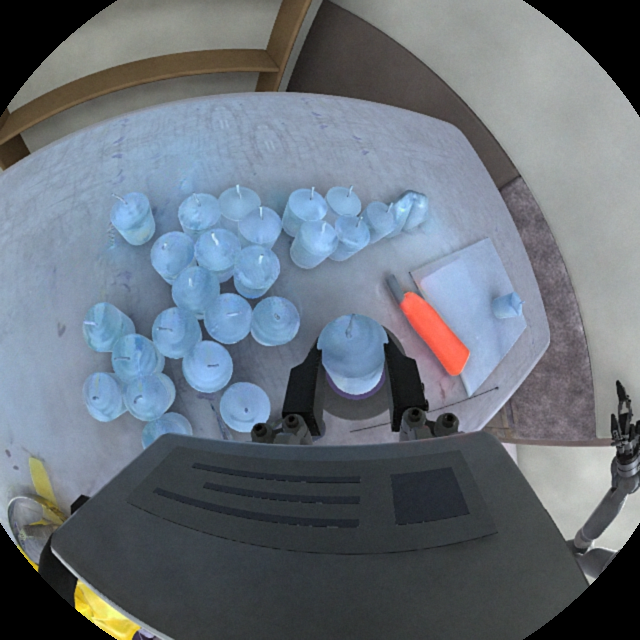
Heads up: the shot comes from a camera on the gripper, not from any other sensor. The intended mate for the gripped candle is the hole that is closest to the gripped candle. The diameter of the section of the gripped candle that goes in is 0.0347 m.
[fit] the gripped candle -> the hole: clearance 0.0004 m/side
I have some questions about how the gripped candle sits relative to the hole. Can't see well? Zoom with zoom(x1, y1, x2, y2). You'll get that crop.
zoom(270, 280, 430, 440)
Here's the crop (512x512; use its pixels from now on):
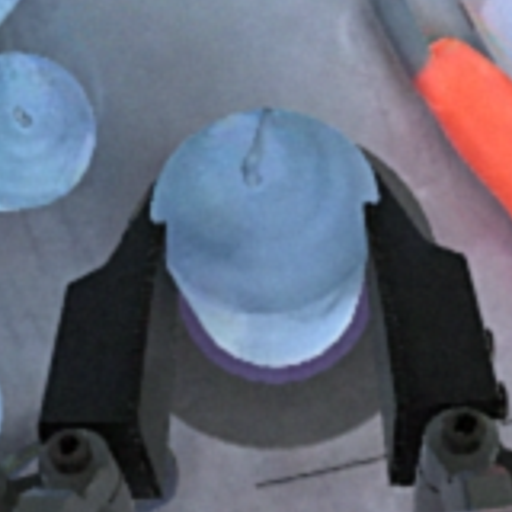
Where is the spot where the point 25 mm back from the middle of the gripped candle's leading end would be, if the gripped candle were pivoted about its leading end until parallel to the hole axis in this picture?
[270, 275]
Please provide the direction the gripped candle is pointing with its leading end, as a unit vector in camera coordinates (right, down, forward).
[0.18, 0.54, 0.83]
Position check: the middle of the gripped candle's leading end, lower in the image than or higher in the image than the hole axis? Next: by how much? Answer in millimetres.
lower, 2.6 mm
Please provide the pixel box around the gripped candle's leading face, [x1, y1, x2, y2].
[197, 220, 357, 368]
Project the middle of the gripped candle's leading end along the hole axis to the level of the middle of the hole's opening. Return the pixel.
[278, 295]
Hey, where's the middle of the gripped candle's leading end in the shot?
[277, 292]
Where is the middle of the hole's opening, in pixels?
[275, 283]
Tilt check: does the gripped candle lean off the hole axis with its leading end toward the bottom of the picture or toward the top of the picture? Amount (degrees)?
down, 14°
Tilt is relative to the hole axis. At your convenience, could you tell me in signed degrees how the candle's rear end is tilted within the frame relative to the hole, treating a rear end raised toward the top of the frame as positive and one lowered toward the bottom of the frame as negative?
+14°
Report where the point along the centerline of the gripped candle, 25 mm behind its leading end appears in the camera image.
[269, 242]
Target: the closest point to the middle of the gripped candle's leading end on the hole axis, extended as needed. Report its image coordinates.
[274, 279]
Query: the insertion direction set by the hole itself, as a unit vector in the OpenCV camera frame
[0.19, 0.31, 0.93]
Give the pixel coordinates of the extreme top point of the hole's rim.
[273, 202]
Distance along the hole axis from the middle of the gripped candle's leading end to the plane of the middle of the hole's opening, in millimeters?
Can't tell exactly when looking along the axis: probably 0 to 15 mm. A look from the side would settle it.
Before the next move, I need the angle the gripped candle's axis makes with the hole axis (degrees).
14°
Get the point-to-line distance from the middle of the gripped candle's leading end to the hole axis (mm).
2.6 mm
